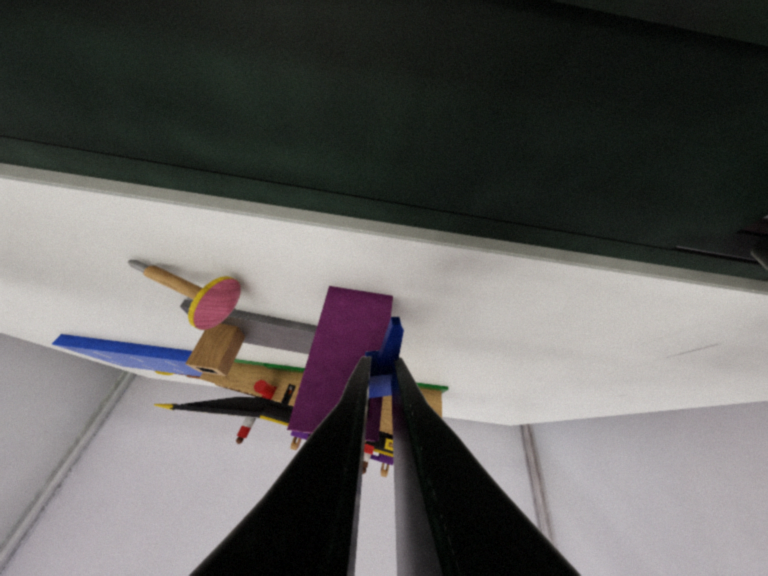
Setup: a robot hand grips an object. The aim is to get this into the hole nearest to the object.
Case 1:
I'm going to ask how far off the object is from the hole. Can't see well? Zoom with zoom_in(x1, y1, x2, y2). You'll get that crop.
zoom_in(320, 330, 440, 450)
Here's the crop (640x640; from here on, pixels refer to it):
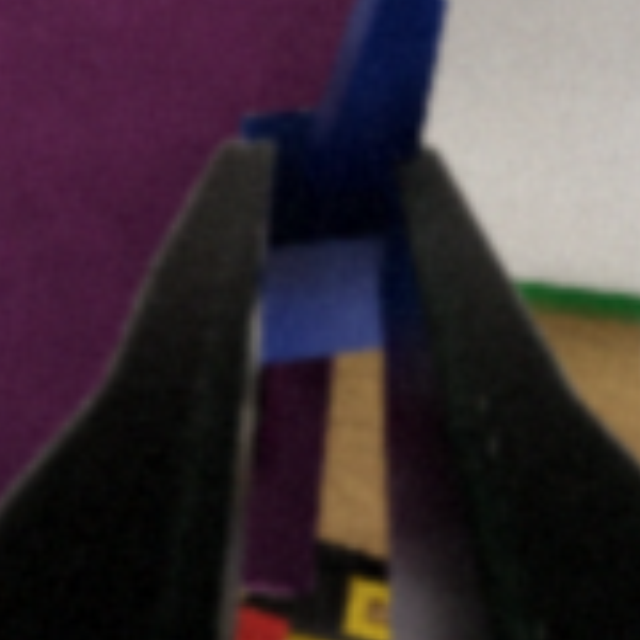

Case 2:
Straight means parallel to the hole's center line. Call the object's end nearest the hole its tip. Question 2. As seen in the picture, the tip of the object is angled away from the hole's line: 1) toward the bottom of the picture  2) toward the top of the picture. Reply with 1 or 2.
1

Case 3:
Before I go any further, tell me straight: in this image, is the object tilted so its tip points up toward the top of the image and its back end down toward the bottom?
No

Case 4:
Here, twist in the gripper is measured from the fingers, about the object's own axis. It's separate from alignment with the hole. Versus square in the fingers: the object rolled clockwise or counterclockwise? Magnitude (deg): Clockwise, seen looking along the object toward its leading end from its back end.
counterclockwise, 9°

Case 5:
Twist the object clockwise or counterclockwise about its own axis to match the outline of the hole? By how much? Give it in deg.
clockwise, 13°

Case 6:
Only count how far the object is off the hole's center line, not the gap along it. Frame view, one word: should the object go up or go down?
down

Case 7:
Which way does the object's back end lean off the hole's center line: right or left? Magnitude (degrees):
left, 4°
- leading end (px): (319, 293)
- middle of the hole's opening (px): (204, 380)
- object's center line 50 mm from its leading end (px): (339, 22)
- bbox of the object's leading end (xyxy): [244, 227, 398, 365]
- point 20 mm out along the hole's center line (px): (210, 349)
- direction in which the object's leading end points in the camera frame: [-0.04, 0.69, 0.73]

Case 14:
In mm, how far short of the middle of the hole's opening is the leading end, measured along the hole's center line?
Hard to tell when looking along the axis: about 0 to 14 mm. A look from the side would help.
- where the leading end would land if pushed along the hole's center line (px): (309, 313)
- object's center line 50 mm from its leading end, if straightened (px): (398, 143)
